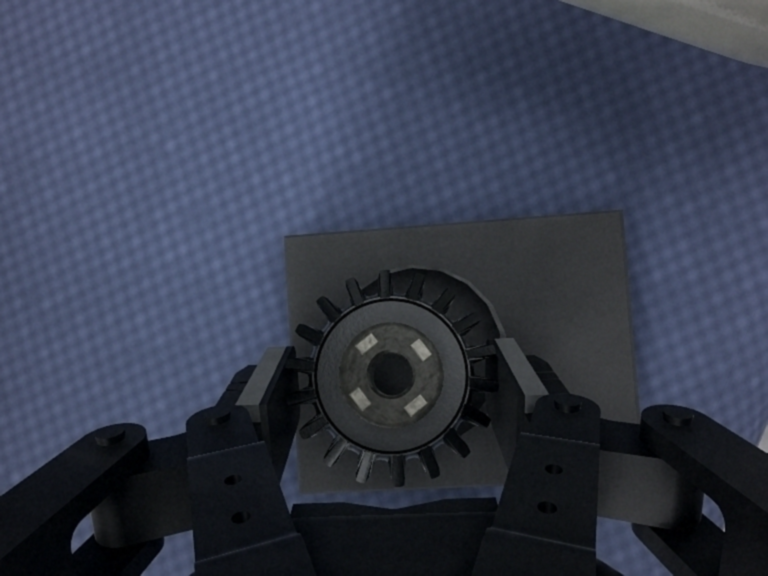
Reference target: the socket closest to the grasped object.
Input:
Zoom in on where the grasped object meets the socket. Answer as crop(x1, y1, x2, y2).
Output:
crop(240, 210, 590, 560)
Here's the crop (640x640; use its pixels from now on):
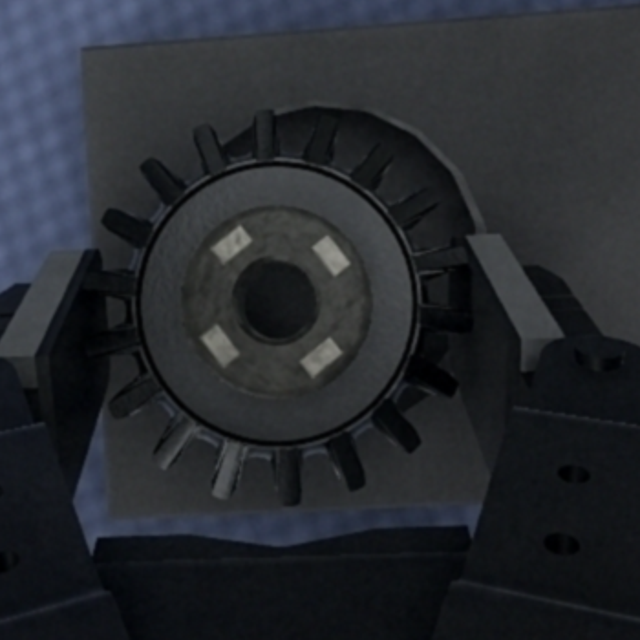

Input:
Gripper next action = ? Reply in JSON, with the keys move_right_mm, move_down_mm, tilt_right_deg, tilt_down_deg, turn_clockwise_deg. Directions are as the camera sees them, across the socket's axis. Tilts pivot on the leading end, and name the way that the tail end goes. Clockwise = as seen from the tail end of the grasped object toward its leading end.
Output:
{"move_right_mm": 6.6, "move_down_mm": -5.1, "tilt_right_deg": -3, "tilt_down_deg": 9, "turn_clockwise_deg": 0}

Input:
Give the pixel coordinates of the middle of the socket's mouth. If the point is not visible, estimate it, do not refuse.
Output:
[322, 265]

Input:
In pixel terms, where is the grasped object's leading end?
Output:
[277, 305]

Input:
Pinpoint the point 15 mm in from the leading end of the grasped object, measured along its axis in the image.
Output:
[276, 302]

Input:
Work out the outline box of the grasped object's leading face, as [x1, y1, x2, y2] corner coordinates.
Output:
[106, 135, 448, 486]

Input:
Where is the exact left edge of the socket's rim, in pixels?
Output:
[158, 264]

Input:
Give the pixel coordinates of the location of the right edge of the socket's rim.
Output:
[490, 266]

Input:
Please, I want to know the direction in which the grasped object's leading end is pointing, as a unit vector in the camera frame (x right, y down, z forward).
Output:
[0.02, 0.18, 0.98]

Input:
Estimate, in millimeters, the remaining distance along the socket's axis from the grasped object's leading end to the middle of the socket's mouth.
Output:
Unclear from nearly end-on: about 2 to 20 mm. A look from the side would settle it.

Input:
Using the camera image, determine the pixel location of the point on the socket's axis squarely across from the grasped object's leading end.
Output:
[321, 271]

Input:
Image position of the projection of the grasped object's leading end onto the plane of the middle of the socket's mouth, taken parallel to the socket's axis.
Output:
[281, 297]
